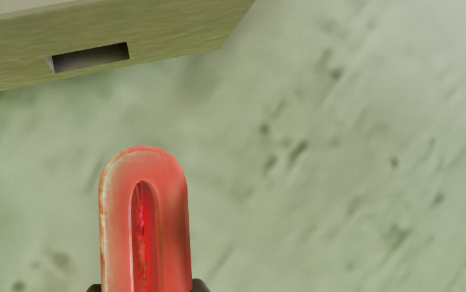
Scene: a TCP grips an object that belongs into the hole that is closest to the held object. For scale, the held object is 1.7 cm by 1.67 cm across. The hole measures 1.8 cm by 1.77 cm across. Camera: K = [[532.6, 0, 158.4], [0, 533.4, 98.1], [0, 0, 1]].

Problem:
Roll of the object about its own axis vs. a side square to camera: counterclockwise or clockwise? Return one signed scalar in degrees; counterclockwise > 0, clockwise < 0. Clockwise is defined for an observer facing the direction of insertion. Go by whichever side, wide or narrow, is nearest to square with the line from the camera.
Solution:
-1
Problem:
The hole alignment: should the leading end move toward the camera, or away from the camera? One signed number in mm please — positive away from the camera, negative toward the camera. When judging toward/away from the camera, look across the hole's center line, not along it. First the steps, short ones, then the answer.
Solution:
Leading end at (140,146), hole at (89,58)
Gap along the axis ≈ 21.5 mm
Pushed straight in, it lands at (120,46)
Its miss has a component of 6.2 px toward the camera
Scale that way ≈ 1.05 px/mm
Offset = 6.2 / 1.05 = 5.9 mm
=> 5.9
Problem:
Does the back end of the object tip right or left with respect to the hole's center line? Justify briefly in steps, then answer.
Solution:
Leading end at (140,146)
20 mm back along its center line: (144,246)
If it were straight, that would be at (160,244)
The difference has a component of 15.6 px left
At about 4.97 px/mm, that's 15.6 / 4.97 = 3.1 mm
Its back end leans asin(3.1 / 20) = 9° that way, so its leading end points right
=> Left
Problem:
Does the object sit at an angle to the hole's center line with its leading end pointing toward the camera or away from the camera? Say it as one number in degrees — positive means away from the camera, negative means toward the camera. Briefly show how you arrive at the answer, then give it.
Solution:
Leading end at (140,146)
20 mm back along its center line: (144,246)
If it were straight, that would be at (160,244)
The difference has a component of 0.2 px away from the camera
At about 0.71 px/mm, that's 0.2 / 0.71 = 0.3 mm
Its back end leans asin(0.3 / 20) = 1° that way, so its leading end points toward the camera
=> -1
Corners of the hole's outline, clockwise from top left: (42,57), (130,41), (129,59), (54,73)
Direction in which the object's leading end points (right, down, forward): [-0.05, -0.99, 0.12]
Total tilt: 9 deg
